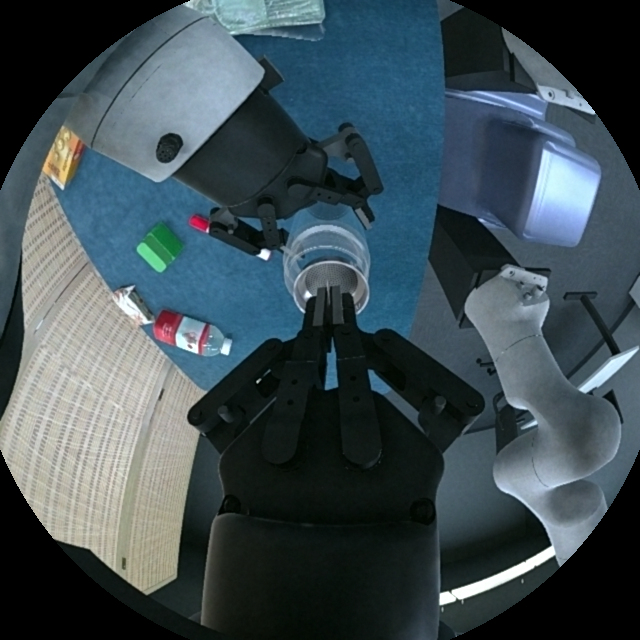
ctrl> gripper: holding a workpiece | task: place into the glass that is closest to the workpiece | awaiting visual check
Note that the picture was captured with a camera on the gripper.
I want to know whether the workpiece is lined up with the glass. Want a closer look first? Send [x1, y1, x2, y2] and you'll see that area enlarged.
[240, 170, 420, 350]
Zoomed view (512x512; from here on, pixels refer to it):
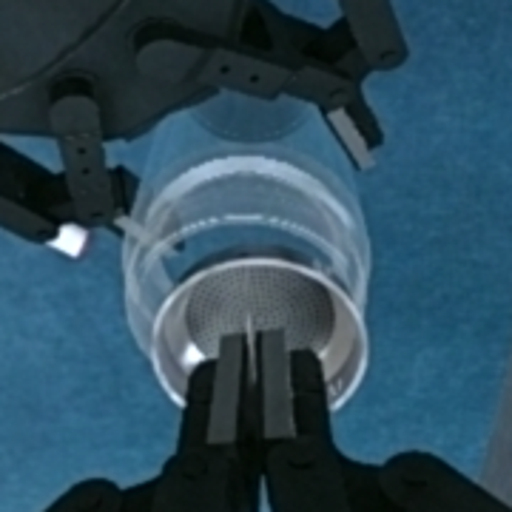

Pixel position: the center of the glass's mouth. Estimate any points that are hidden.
(245, 316)

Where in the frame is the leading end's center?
(260, 319)

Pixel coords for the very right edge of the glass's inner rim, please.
(352, 319)

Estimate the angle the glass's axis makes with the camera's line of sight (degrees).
39.5

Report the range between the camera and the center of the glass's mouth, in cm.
17.4 cm

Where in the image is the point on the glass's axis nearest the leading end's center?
(244, 326)

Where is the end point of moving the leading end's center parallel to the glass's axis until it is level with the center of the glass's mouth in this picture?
(260, 309)

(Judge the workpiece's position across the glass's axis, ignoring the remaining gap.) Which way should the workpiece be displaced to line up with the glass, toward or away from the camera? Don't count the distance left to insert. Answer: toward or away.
away

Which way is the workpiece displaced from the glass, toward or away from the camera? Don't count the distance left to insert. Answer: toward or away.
toward

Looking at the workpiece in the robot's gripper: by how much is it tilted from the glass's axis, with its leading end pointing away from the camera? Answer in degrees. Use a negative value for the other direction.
5.8

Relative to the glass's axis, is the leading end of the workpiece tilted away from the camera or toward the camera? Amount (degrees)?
5.8° away
